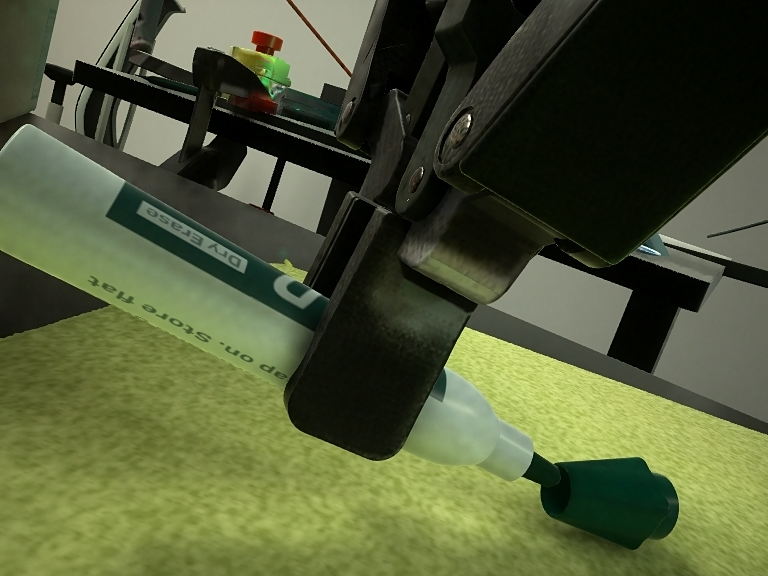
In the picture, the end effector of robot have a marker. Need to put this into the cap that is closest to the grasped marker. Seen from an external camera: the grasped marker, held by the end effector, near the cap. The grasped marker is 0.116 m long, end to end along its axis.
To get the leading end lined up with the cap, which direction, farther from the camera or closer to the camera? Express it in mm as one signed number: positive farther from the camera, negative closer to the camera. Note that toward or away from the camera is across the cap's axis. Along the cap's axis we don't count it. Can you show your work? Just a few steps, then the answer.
Leading end at x=557, y=480, cap at x=555, y=490
Gap along the axis ≈ 8.0 mm
Pushed straight in, it lands at x=589, y=485
Its miss has a component of 33.5 px closer to the camera
Scale that way ≈ 2.85 px/mm
Offset = 33.5 / 2.85 = 11.8 mm
Answer: 11.8
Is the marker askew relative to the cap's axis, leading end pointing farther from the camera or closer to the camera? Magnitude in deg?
Farther, 8°
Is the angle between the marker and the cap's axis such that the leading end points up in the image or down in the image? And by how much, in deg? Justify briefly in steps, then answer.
Leading end at x=557, y=480
50 mm back along its center line: x=361, y=374
If it were straight, that would be at x=328, y=441
The difference has a component of 70.3 px up in the image
At about 5.61 px/mm, that's 70.3 / 5.61 = 12.5 mm
Its back end leans asin(12.5 / 50) = 14° that way, so its leading end points down in the image
Answer: Down, 14°
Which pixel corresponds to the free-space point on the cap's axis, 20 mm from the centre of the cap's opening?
x=477, y=477
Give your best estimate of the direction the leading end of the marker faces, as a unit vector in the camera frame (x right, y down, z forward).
[0.79, 0.48, 0.38]
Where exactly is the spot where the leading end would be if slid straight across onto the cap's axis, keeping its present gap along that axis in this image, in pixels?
x=525, y=485
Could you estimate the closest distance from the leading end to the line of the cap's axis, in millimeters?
11.9 mm
